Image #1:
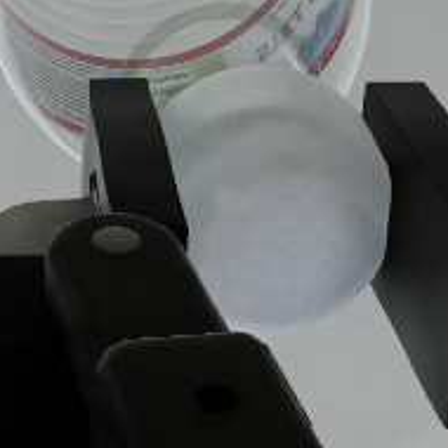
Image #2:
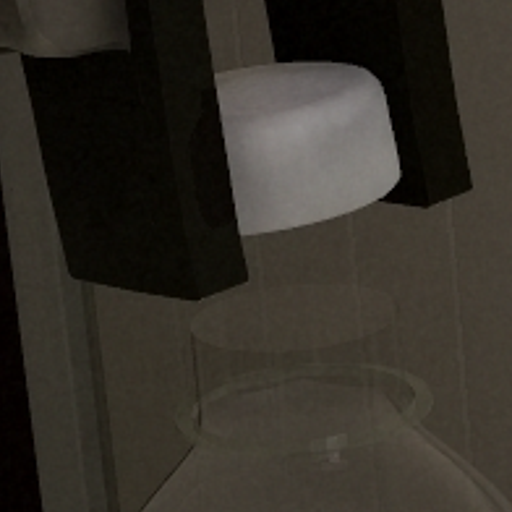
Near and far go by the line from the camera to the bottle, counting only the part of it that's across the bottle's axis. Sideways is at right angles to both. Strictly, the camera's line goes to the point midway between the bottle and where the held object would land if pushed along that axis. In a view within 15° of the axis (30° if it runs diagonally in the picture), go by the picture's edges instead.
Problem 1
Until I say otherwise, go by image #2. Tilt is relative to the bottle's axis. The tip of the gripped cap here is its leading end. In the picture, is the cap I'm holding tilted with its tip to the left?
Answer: No
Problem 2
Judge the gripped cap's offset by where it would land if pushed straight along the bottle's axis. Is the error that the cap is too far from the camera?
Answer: Yes
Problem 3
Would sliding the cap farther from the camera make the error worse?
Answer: Yes
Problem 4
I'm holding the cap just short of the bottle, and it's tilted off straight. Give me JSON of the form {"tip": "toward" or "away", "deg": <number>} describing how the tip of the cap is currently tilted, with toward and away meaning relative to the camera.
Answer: {"tip": "toward", "deg": 2}
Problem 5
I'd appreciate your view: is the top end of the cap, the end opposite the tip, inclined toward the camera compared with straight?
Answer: No
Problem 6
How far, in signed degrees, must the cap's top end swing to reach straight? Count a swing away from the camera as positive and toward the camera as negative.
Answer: -2°
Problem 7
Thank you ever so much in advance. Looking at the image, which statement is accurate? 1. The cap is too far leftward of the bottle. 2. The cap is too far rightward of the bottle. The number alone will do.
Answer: 1
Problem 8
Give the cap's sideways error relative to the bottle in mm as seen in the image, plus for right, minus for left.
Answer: -1.5 mm
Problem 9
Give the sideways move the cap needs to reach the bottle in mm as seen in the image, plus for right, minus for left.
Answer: +1.5 mm
